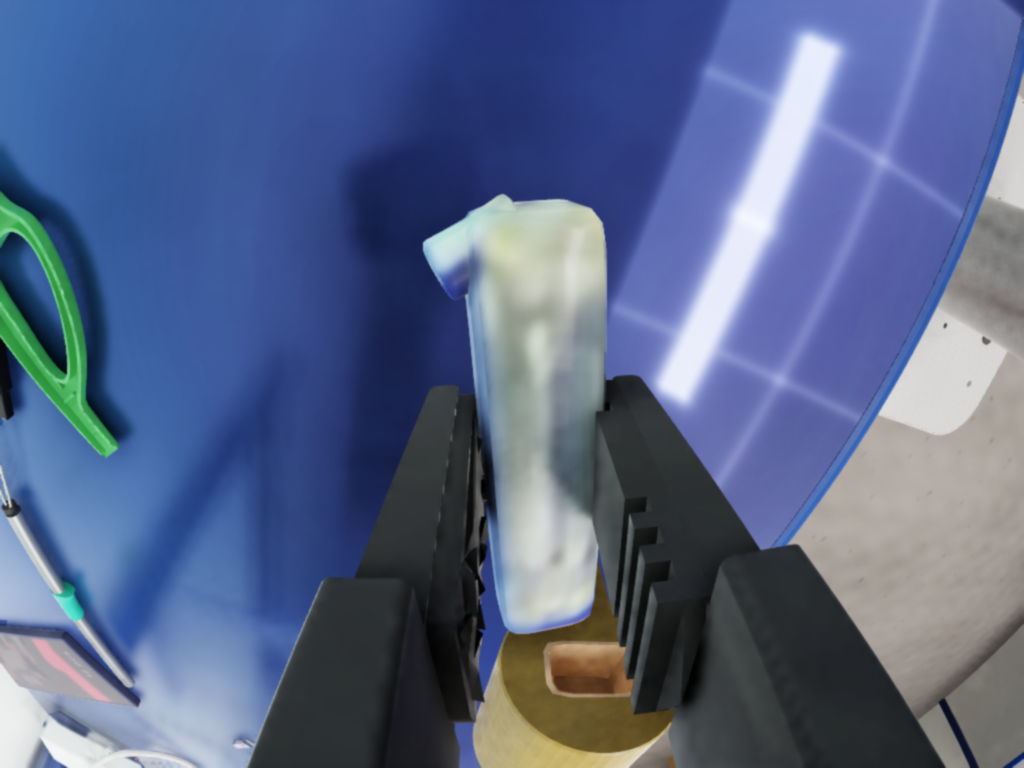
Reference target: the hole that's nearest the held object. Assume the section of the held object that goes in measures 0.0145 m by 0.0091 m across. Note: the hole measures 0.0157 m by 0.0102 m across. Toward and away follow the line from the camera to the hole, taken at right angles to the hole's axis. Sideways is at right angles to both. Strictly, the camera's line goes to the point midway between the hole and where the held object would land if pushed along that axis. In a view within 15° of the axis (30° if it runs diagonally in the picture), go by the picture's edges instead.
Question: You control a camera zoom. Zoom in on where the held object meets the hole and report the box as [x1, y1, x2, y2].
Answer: [320, 328, 760, 768]
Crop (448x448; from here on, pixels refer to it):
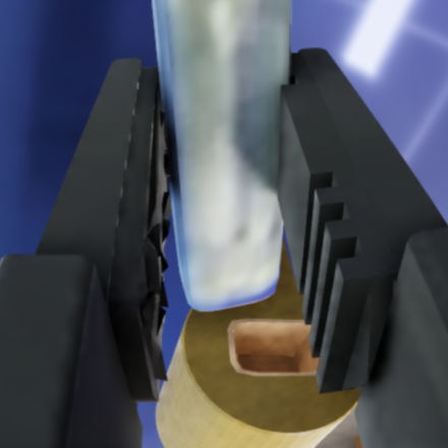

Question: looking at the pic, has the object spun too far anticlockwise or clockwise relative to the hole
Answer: anticlockwise

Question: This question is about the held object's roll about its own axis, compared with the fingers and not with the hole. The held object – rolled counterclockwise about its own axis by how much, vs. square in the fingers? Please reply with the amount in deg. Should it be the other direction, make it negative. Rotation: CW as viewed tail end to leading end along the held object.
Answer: 9

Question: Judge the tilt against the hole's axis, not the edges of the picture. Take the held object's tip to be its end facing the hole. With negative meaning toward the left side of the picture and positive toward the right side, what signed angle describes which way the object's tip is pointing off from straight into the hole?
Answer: +14°

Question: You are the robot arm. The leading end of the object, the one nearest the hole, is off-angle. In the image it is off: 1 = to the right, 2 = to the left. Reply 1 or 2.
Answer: 1
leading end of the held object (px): x=229, y=291
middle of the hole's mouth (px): x=280, y=346
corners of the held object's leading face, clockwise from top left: x=184, y=279, x=261, y=265, x=276, y=302, x=193, y=319
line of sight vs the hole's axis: 36°
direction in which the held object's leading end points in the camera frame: [0.06, 0.90, 0.44]
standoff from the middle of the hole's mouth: 9 mm
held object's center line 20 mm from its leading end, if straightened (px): x=264, y=203
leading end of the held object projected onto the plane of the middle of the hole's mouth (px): x=217, y=320
